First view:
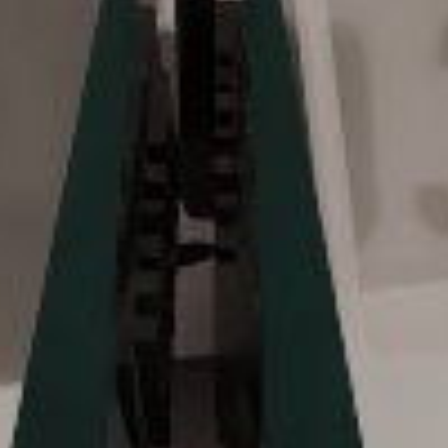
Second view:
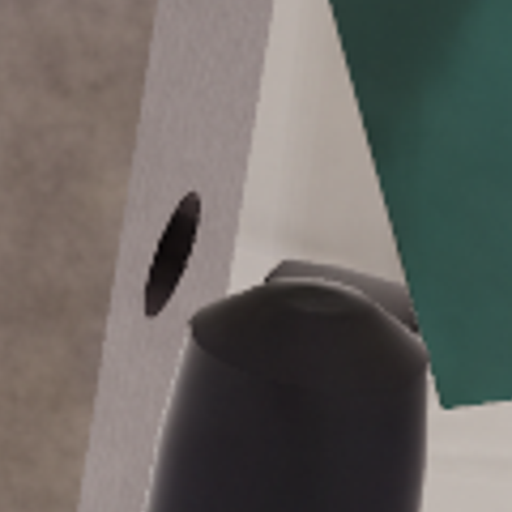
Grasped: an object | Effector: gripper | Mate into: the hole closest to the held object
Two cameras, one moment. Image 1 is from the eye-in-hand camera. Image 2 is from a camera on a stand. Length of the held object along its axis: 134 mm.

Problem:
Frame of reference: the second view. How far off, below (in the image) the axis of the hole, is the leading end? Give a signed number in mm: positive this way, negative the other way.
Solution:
0
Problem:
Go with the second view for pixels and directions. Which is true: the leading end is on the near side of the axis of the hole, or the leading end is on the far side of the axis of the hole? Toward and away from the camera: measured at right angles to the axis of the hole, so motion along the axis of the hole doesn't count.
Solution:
Near side
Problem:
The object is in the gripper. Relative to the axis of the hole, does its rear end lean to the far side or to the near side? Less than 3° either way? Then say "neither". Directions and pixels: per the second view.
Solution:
Near side
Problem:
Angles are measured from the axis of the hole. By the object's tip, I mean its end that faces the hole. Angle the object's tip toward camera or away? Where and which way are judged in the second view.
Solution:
toward
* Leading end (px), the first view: (203, 218)
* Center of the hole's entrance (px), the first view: (181, 254)
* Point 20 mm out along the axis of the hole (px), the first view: (158, 130)
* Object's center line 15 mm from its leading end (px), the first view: (200, 120)
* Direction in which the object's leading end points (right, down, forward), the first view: [0.04, 0.92, 0.38]
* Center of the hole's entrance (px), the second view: (172, 254)
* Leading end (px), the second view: (276, 271)
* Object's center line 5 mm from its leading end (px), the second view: (362, 296)
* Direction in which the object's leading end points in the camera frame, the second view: [-0.90, -0.25, 0.35]
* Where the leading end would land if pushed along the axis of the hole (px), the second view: (156, 242)
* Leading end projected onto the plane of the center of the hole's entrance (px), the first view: (210, 259)
